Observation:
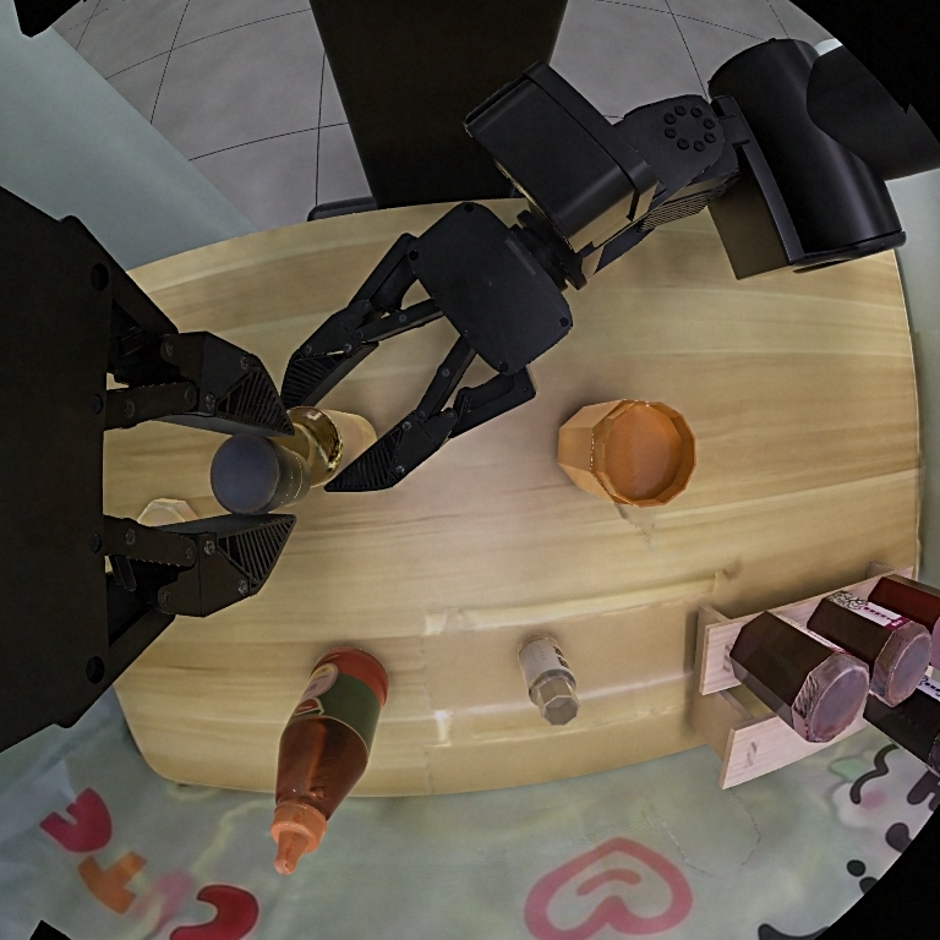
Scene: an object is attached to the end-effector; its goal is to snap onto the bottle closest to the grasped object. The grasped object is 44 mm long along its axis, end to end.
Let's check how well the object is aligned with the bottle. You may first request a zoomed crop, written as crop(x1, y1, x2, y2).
crop(200, 390, 360, 550)
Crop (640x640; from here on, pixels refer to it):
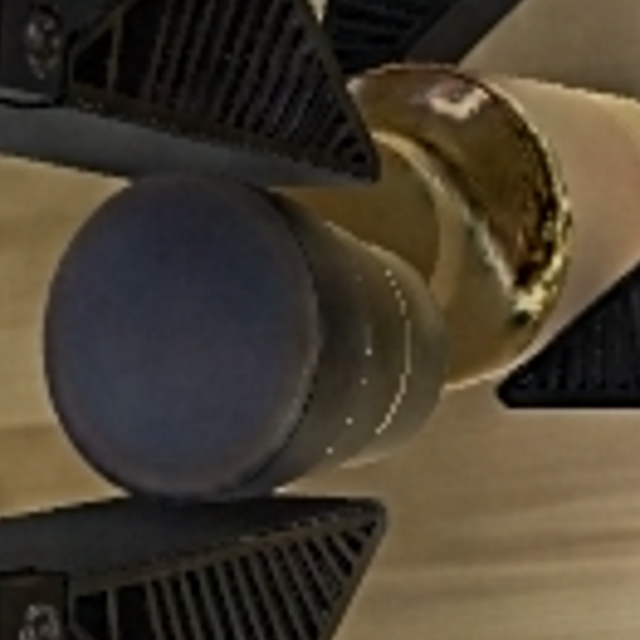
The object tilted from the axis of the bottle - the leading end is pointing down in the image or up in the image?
down
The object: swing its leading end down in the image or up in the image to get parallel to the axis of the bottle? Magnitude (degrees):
up, 8°
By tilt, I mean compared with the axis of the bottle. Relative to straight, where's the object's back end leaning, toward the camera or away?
It's leaning away from the camera.
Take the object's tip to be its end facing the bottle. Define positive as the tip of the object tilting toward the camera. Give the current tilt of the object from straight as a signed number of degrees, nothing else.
2
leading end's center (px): (349, 354)
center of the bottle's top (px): (345, 236)
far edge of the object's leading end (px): (253, 373)
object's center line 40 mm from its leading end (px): (195, 342)
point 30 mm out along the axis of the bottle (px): (252, 247)
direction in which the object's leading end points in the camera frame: [0.02, 0.05, 1.00]
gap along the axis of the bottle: 5.0 mm
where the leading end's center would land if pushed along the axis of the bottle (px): (362, 350)
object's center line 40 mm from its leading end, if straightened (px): (218, 393)
